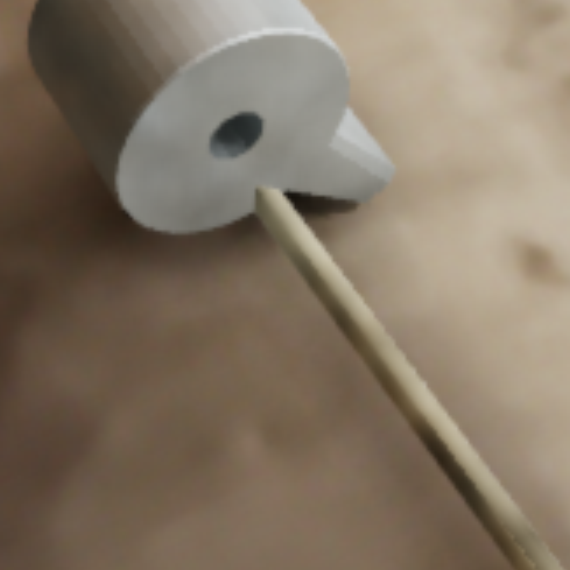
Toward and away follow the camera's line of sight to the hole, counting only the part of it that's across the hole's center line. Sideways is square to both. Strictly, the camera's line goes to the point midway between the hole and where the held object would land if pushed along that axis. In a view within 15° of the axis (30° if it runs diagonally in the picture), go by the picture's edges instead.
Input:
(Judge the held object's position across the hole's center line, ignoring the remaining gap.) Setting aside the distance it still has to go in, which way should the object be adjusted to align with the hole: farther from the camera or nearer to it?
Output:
Nearer

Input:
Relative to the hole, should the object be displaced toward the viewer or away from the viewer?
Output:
Toward the viewer
